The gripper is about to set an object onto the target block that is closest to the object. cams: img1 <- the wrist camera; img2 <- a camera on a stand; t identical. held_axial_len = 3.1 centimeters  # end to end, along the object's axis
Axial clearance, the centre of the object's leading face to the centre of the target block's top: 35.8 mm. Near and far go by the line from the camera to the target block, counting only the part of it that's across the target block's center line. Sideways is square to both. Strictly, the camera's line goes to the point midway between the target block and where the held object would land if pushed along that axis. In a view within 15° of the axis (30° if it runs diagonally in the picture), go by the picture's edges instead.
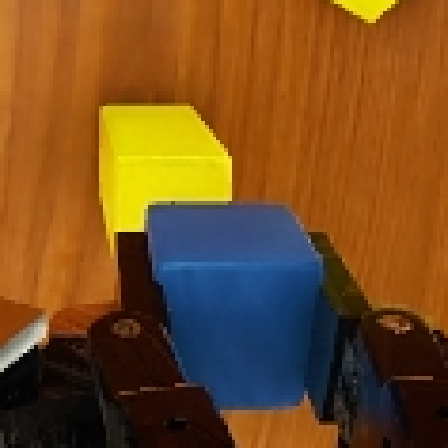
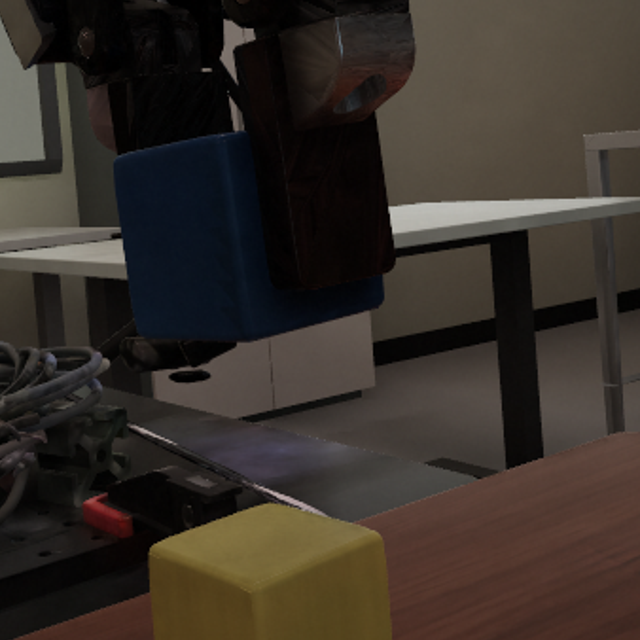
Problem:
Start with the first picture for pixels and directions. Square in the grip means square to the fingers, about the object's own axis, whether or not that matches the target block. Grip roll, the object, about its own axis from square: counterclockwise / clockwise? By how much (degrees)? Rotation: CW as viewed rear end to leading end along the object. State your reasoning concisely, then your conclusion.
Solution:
Across its leading end, its midline runs from [140, 266] to [282, 269]
Square in the fingers, that would run from [139, 267] to [282, 268]
So it's rolled about 1° clockwise
Final answer: clockwise, 1°
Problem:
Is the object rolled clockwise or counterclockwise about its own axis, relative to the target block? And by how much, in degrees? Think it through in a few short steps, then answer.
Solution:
Across its leading end, its midline runs from [140, 266] to [282, 269]
Matched to the target block, that would run from [139, 268] to [282, 267]
So it's rolled about 1° clockwise
Final answer: clockwise, 1°
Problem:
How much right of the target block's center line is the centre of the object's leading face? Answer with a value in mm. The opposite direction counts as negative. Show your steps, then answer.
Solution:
Leading end at [211, 268], target block at [173, 213]
Gap along the axis ≈ 35.8 mm
Pushed straight on, it lands at [184, 211]
Its miss has a component of 11.7 px right
Scale that way ≈ 4.05 px/mm
Offset = 11.7 / 4.05 = 2.9 mm
Final answer: 2.9
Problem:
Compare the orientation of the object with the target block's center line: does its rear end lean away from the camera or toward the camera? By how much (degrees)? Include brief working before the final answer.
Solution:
If it were straight, the object would be seen about 26° from end-on
It's seen about 26° from end-on
Its rear end leans 26 - 26 = 0°
Final answer: 0°
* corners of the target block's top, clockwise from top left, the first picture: [115, 157], [234, 155], [227, 266], [113, 269]
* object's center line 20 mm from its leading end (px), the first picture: [225, 313]
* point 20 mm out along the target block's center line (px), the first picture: [186, 243]
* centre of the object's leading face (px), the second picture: [260, 323]
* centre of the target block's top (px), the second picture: [263, 536]
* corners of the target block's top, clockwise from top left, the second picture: [141, 542], [269, 498], [388, 530], [256, 584]
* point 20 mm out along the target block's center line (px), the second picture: [254, 417]
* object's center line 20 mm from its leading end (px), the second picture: [242, 202]
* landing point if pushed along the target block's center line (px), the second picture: [278, 539]
